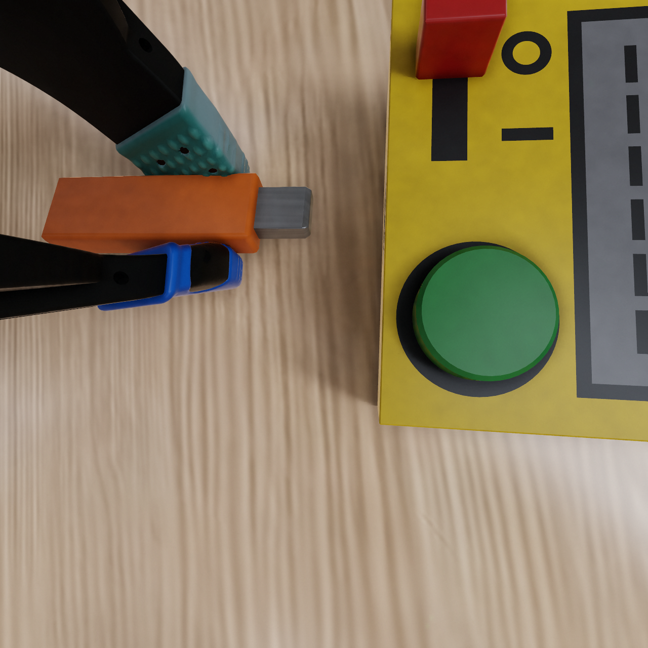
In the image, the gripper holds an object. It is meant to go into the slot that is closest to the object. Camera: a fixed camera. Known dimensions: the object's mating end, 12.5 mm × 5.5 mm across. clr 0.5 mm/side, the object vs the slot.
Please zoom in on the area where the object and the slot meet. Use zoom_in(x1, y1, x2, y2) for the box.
zoom_in(90, 10, 440, 360)
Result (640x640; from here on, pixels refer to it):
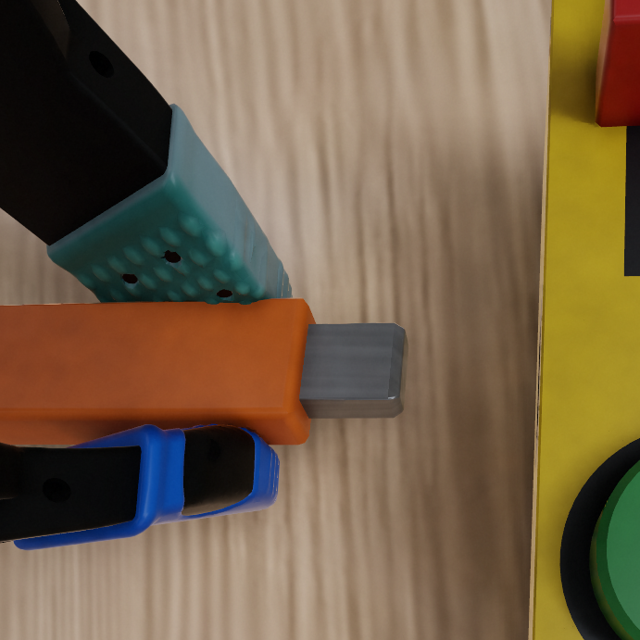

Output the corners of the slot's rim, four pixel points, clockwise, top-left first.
(541, 319), (538, 420), (536, 437), (539, 343)

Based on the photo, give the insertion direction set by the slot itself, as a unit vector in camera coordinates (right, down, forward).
[0.99, 0.03, -0.13]

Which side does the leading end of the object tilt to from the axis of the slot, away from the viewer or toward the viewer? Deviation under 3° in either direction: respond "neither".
neither

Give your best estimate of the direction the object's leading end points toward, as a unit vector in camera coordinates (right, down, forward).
[0.99, 0.02, -0.12]

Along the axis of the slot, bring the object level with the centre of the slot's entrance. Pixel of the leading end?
(539, 369)

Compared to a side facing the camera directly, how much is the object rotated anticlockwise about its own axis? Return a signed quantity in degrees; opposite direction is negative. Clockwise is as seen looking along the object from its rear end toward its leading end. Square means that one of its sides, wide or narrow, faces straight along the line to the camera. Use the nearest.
33

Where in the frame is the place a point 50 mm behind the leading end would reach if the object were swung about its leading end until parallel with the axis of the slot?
(77, 371)

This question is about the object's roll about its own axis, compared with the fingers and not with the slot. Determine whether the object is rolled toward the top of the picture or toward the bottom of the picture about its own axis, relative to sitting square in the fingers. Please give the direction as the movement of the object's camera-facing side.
Up

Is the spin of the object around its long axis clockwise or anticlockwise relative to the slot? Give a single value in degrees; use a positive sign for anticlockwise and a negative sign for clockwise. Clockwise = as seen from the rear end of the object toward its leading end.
11

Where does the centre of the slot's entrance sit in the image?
(538, 380)

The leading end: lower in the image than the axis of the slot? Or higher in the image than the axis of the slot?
Higher

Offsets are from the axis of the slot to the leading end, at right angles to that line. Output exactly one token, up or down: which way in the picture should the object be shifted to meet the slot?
down

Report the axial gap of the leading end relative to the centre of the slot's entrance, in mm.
19.0 mm

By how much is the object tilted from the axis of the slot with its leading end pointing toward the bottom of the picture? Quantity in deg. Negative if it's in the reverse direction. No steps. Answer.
0

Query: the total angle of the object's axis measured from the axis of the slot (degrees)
1°
